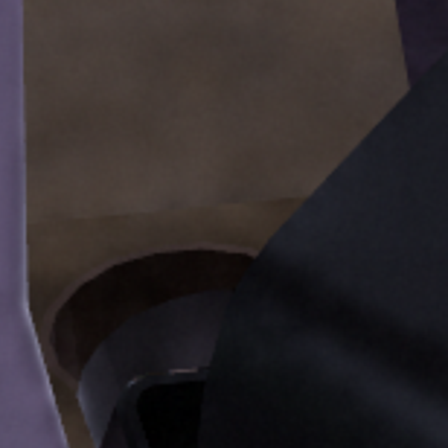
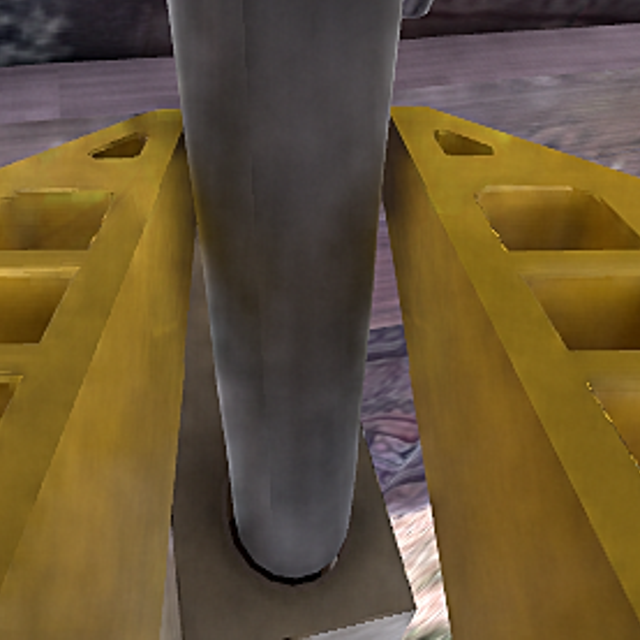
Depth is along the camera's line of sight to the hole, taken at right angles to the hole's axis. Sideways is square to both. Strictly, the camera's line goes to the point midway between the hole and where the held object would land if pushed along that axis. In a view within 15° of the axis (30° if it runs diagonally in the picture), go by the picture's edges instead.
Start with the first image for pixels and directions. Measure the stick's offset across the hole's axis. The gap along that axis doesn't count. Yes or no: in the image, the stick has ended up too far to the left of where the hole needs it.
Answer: No

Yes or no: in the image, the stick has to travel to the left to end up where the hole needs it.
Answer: Yes

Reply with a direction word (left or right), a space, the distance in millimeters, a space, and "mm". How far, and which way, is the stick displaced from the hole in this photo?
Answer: right 0.6 mm

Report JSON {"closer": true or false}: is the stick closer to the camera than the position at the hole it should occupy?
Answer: {"closer": true}

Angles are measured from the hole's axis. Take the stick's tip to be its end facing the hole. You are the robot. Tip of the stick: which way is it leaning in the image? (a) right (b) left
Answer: b

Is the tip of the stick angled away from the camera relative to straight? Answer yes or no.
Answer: yes

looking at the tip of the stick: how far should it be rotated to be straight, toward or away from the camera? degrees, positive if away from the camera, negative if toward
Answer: -2°
